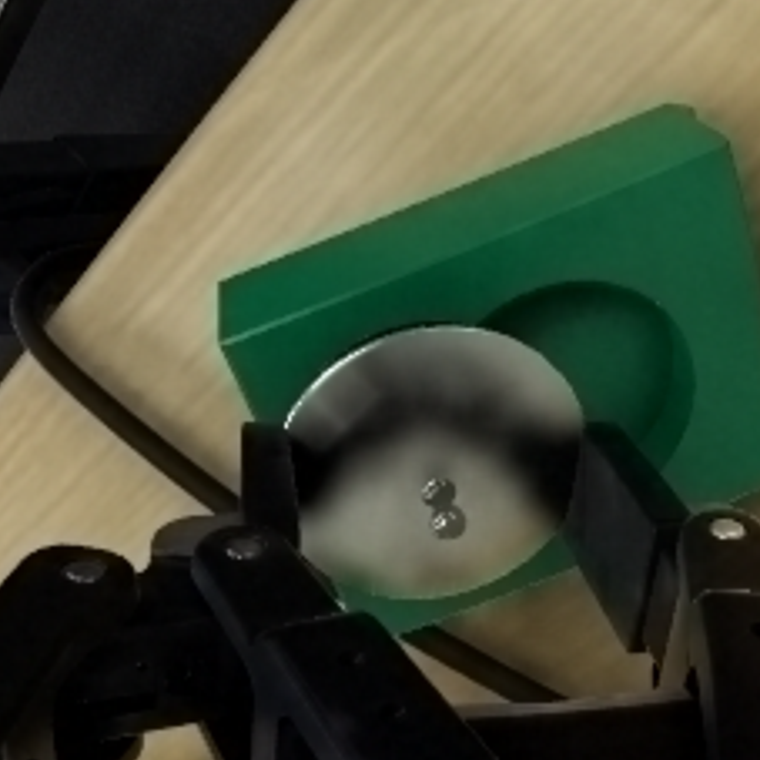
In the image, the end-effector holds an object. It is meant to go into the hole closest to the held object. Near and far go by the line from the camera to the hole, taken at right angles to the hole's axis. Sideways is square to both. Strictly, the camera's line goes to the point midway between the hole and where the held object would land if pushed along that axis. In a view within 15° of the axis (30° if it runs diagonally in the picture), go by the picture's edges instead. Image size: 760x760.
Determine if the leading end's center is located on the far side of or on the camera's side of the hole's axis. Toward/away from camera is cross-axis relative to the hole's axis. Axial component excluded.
Camera's side
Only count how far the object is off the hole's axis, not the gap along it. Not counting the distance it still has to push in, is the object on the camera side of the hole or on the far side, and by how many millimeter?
On the camera side, 21.9 mm.
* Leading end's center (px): (425, 448)
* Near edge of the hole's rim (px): (515, 297)
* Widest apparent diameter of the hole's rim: 281 px
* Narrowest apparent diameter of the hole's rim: 231 px
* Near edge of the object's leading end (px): (366, 336)
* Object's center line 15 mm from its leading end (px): (440, 497)
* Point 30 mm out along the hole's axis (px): (614, 495)
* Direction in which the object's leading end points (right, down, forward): [-0.02, -0.32, 0.95]
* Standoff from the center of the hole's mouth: 24.5 mm
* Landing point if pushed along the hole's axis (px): (402, 380)
